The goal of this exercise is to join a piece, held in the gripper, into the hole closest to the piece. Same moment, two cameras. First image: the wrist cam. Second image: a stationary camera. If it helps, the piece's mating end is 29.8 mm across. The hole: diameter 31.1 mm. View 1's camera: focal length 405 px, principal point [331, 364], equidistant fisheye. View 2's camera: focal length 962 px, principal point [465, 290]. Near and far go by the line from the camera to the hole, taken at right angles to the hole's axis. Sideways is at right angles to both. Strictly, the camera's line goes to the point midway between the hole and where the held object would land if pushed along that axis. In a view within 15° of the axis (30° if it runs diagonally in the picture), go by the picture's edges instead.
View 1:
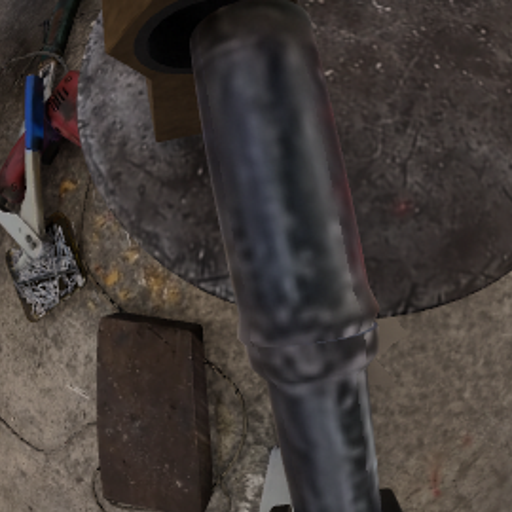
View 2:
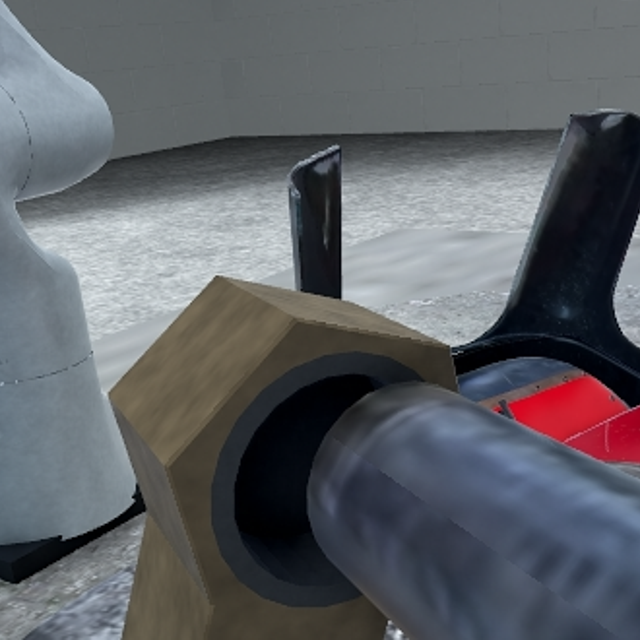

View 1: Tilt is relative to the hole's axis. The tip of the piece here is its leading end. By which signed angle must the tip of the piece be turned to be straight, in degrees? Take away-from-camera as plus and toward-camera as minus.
-2°

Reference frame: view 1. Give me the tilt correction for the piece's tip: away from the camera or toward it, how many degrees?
Toward the camera, 2°

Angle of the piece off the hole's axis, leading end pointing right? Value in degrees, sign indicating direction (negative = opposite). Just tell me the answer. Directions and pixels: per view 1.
1

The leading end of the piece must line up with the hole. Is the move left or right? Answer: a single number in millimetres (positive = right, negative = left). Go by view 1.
-9.2

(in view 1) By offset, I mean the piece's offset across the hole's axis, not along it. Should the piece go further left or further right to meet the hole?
left

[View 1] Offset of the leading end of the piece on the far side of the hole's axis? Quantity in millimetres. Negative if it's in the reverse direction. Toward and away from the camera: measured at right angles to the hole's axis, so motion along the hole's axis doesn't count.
1.7

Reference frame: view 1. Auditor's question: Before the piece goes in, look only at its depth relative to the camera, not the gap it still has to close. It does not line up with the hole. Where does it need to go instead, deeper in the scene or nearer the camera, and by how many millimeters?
Nearer the camera, 1.7 mm
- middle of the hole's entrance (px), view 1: [211, 36]
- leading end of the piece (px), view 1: [250, 34]
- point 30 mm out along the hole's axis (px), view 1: [233, 143]
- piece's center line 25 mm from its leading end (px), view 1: [268, 119]
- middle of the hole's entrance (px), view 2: [340, 481]
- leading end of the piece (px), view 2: [402, 481]
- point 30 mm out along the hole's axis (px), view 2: [448, 571]
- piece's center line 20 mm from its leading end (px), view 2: [473, 530]
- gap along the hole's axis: 1.2 mm
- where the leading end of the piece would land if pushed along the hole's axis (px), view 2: [398, 479]
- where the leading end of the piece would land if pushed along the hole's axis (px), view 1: [249, 31]
